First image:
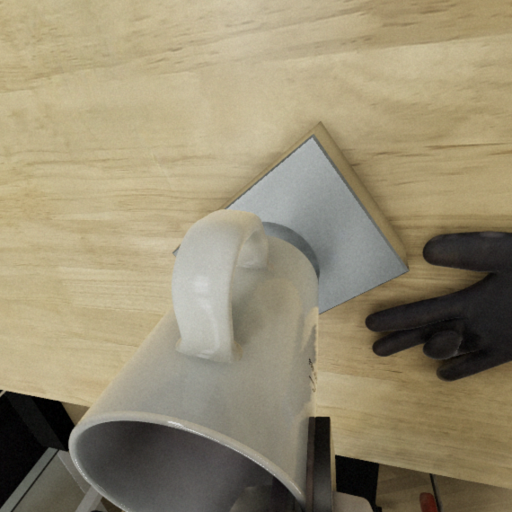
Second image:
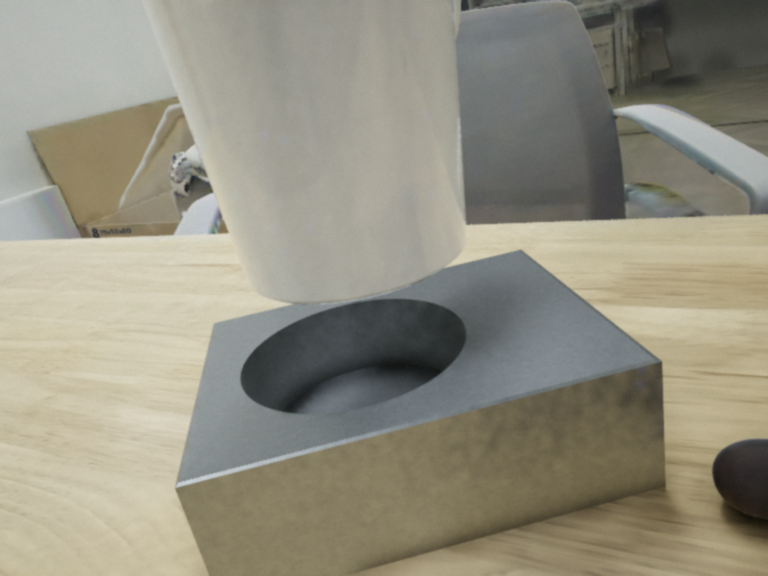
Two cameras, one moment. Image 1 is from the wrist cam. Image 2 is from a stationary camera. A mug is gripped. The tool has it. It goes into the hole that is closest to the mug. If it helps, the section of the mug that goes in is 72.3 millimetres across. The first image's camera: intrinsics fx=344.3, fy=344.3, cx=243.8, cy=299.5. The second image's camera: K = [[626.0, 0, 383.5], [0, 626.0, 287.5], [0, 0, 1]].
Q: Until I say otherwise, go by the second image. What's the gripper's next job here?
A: Shift the mug 8 mm to the left and 4 mm toward the viewer. Then guide it straight in.
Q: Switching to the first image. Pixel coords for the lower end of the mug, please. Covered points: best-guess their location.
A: (262, 283)
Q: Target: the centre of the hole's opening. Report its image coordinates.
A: (266, 271)
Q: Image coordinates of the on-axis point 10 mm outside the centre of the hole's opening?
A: (262, 278)
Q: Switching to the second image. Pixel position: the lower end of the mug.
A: (357, 258)
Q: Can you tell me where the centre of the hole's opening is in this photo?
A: (352, 347)
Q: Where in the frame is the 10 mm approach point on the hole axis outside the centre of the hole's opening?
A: (346, 319)
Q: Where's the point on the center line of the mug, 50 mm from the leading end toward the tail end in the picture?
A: (322, 93)
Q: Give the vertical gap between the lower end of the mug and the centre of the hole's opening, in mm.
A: 28 mm
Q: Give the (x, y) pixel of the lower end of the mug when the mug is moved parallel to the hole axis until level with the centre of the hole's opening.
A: (375, 336)
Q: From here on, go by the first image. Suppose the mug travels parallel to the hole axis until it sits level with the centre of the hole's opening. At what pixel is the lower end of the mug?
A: (271, 261)
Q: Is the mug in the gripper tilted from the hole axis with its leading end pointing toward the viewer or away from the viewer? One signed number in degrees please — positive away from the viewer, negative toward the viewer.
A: -1
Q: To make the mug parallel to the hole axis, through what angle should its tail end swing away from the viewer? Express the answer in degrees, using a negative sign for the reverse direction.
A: -1
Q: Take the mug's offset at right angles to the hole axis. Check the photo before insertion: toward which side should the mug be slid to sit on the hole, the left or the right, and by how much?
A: The left, 1 mm
